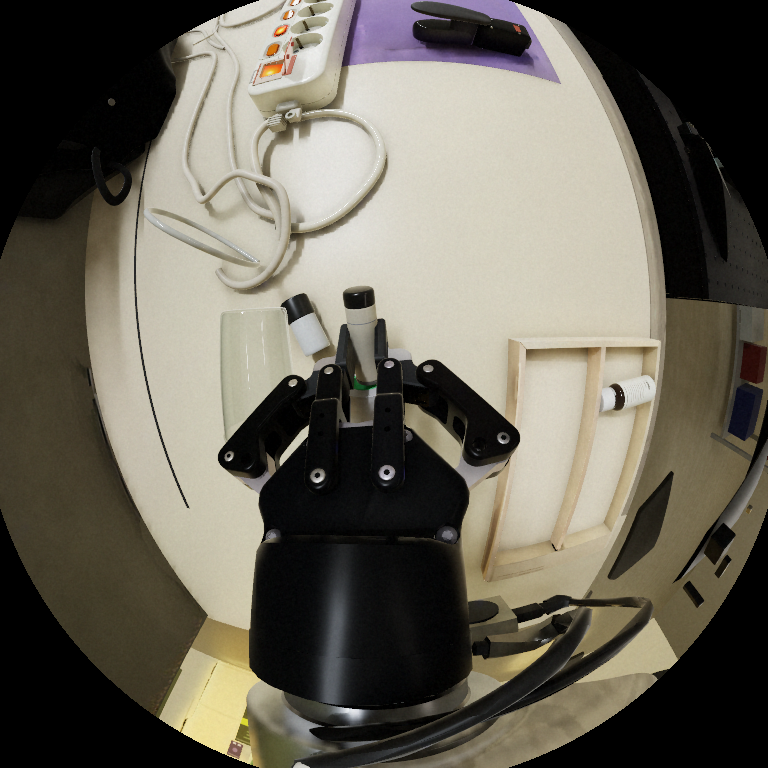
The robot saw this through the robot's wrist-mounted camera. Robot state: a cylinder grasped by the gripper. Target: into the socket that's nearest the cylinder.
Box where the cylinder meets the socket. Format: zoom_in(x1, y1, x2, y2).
zoom_in(310, 280, 460, 430)
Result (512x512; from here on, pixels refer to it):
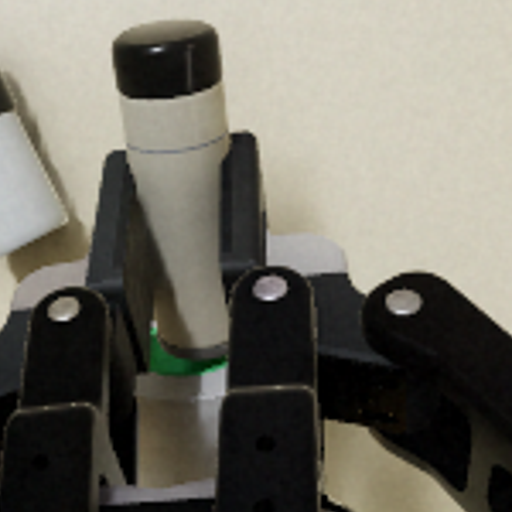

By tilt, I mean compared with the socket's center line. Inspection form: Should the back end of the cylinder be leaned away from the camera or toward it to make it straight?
The back end should be leaned 2.3° away from the camera.

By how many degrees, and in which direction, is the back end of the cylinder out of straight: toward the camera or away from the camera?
2.3°, toward the camera

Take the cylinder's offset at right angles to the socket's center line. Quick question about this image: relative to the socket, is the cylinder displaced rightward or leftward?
It's displaced rightward.

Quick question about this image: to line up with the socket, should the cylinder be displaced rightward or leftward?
It should be displaced leftward.

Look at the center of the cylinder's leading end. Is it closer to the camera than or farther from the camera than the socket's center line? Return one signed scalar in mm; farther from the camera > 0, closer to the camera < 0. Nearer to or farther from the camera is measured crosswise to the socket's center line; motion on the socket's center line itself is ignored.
-5

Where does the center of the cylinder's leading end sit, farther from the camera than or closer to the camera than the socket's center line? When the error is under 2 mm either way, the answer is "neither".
closer

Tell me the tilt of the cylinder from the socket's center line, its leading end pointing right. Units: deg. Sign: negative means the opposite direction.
-3.0

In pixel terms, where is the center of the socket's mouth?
[195, 342]

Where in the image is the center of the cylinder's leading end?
[204, 334]

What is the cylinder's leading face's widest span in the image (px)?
94

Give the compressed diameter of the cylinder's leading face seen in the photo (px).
51

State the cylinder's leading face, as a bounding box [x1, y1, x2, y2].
[157, 310, 251, 361]

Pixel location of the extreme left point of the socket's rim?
[143, 353]

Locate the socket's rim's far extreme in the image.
[190, 316]

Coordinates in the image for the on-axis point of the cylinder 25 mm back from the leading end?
[188, 219]

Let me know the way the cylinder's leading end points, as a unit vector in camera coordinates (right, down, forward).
[0.09, 0.82, 0.56]

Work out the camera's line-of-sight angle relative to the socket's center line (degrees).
59.4

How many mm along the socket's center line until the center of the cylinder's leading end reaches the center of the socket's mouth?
4 mm

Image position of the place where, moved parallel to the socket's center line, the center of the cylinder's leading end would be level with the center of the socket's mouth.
[207, 353]
